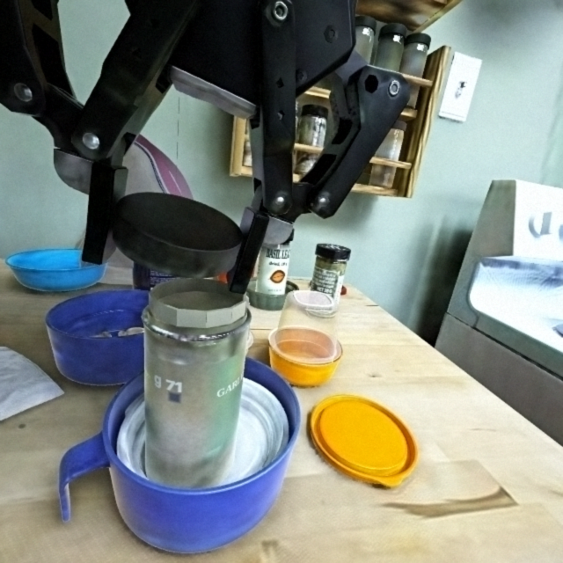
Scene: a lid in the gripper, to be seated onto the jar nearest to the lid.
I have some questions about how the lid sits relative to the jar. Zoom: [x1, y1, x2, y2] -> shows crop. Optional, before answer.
[10, 160, 290, 440]
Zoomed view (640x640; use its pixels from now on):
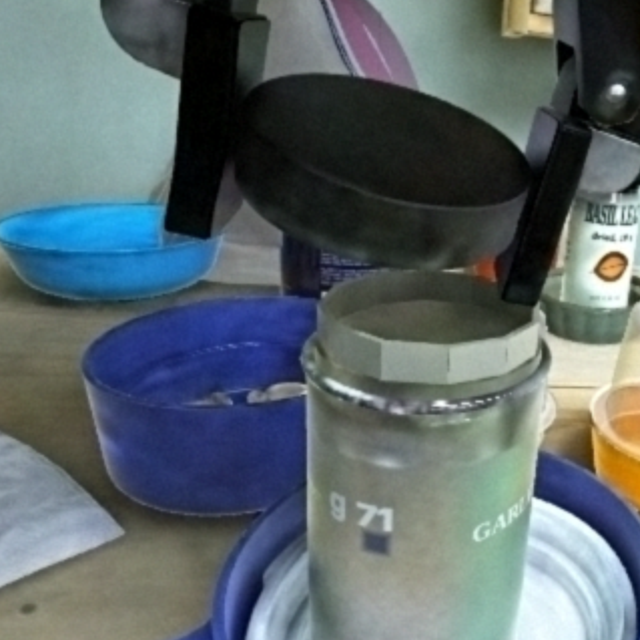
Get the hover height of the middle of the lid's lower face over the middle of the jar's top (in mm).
22.2 mm
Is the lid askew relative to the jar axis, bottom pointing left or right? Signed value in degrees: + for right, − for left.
-10
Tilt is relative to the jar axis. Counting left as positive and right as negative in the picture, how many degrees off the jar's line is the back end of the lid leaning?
-10°
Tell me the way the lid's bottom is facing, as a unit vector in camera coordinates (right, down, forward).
[-0.37, 0.80, 0.48]
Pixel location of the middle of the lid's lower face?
[387, 192]
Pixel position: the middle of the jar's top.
[435, 302]
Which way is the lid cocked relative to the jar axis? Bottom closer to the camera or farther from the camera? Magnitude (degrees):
Farther, 17 degrees
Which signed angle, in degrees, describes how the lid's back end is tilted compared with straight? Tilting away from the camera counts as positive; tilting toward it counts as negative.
-17°
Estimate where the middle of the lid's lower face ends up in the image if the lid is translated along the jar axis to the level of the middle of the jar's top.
[384, 302]
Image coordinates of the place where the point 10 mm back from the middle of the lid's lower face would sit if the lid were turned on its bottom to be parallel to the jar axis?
[388, 139]
